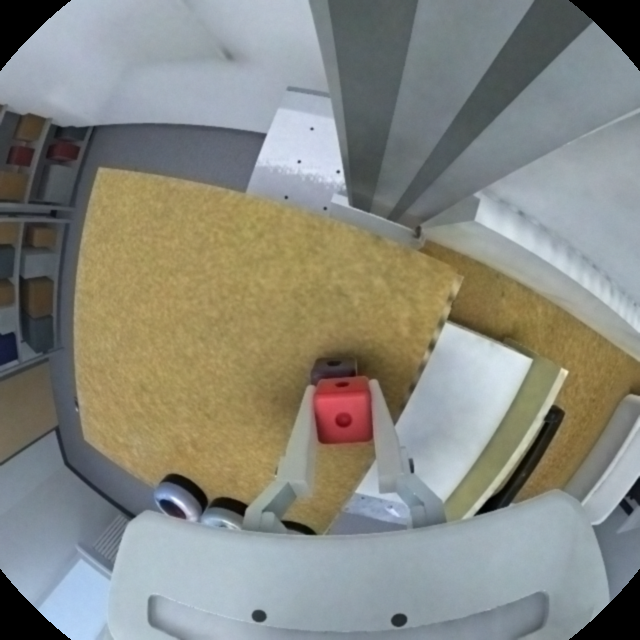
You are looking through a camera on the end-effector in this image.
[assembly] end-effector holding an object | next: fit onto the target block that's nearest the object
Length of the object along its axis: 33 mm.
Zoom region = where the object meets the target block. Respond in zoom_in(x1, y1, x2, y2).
zoom_in(270, 340, 400, 470)
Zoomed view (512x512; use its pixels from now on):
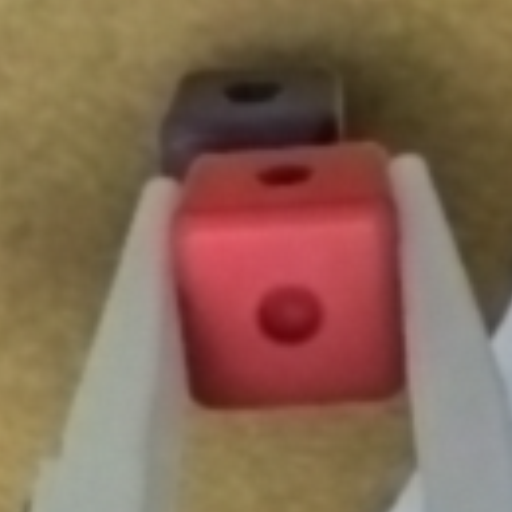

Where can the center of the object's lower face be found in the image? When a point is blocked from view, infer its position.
(296, 235)

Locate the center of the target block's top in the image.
(251, 207)

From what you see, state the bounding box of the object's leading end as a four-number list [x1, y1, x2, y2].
[193, 138, 394, 324]

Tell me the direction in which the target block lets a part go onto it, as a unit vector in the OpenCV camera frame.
[0.12, -0.20, 0.97]

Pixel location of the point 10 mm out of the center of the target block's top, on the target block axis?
(247, 232)

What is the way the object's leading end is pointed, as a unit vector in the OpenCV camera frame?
[0.11, -0.08, 0.99]

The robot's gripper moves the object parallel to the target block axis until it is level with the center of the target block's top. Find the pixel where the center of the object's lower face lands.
(299, 195)

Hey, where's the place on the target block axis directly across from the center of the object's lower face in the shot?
(244, 247)

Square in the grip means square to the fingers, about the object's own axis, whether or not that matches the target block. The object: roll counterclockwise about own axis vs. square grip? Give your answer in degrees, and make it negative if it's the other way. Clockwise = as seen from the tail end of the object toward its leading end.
-1

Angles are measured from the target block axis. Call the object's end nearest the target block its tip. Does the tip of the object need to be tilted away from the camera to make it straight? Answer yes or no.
no

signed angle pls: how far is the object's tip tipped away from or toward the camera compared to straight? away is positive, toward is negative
+7°

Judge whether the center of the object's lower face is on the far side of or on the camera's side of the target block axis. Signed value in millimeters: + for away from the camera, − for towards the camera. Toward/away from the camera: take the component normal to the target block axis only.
-4

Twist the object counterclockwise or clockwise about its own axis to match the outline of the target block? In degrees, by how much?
clockwise, 2°
